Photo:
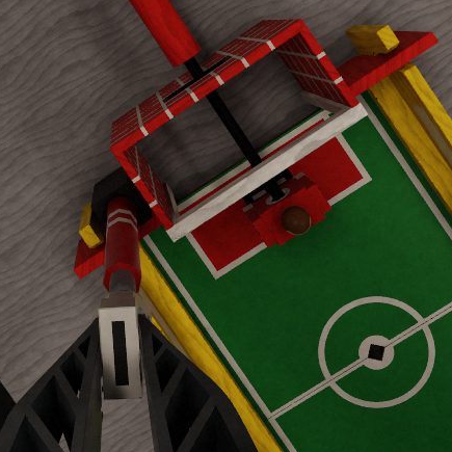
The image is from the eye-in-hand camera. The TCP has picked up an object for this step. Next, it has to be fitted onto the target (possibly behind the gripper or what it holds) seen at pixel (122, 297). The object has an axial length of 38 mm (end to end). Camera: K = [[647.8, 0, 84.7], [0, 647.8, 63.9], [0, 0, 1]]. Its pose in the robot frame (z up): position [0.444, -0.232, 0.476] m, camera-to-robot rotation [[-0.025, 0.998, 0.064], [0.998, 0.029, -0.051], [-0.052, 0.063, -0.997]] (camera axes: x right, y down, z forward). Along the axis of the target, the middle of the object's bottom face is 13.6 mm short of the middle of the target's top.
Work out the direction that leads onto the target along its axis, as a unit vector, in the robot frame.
[0.00, 0.00, -1.00]
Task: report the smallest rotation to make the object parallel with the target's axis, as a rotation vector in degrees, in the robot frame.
[-2, 14, 0]
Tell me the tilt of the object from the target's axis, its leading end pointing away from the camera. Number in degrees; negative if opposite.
14.3
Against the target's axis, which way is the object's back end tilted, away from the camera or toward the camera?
Toward
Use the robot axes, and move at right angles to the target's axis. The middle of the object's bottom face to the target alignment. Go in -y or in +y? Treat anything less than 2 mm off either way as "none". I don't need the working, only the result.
none
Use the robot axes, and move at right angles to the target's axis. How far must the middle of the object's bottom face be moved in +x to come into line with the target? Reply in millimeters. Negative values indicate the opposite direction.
-0.7
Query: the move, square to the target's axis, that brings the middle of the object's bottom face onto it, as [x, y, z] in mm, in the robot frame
[-0.7, -0.2, 0.0]
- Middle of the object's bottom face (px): (123, 319)
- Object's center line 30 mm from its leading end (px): (121, 344)
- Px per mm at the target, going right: 3.2
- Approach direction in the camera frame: [0.05, -0.06, 1.00]
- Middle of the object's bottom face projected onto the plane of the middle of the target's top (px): (123, 299)
